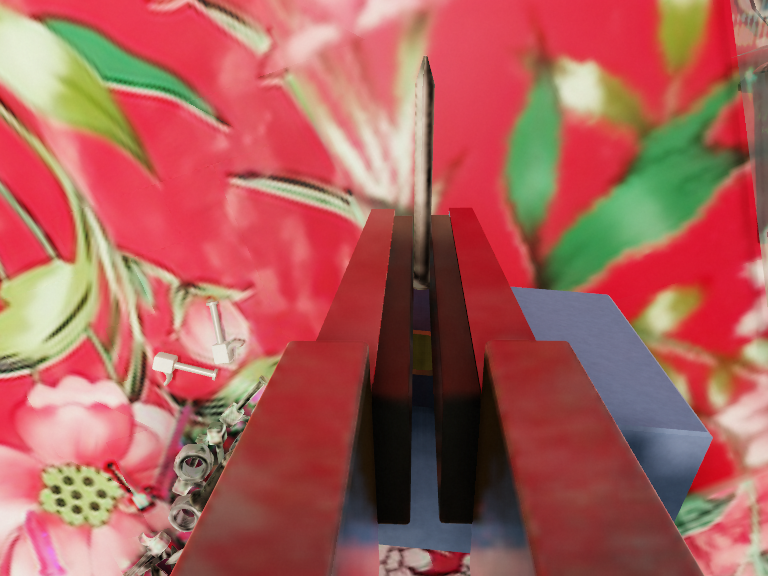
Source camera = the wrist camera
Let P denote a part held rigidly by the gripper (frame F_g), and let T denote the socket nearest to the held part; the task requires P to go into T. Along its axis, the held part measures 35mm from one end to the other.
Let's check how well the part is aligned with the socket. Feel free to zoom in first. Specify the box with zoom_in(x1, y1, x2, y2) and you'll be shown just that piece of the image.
zoom_in(280, 80, 630, 430)
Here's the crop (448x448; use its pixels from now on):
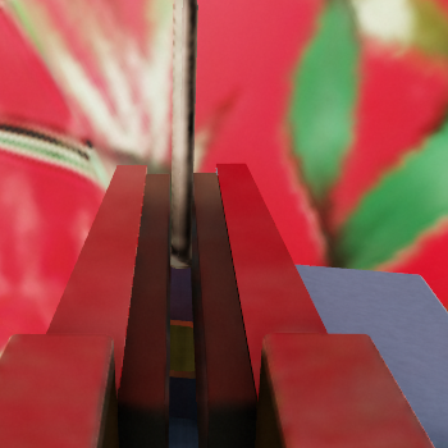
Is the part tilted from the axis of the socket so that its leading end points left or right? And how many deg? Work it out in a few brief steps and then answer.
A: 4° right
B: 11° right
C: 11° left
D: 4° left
Leading end at (181, 260)
30 mm back along its center line: (185, 17)
If it were straight, that would be at (207, 13)
The difference has a component of 20.9 px left
At about 9.39 px/mm, that's 20.9 / 9.39 = 2.2 mm
Its back end leans asin(2.2 / 30) = 4° that way, so its leading end points right
Answer: A
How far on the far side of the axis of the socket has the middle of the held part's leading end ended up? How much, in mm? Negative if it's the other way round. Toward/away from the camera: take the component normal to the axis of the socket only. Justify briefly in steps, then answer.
Leading end at (181, 260), socket at (178, 346)
Gap along the axis ≈ 7.9 mm
Pushed straight in, it lands at (175, 312)
Its miss has a component of 33.7 px farther from the camera
Scale that way ≈ 4.09 px/mm
Offset = 33.7 / 4.09 = 8.2 mm
Answer: 8.2
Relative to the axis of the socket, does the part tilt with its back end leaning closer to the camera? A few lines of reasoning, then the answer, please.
If it were straight, the part would be seen about 64° from end-on
It's seen about 58° from end-on
Its back end leans 64 - 58 = 6° closer to the camera, so its leading end points farther from the camera
Answer: yes
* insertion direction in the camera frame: [-0.06, 0.89, 0.45]
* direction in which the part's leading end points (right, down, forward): [0.02, 0.84, 0.54]
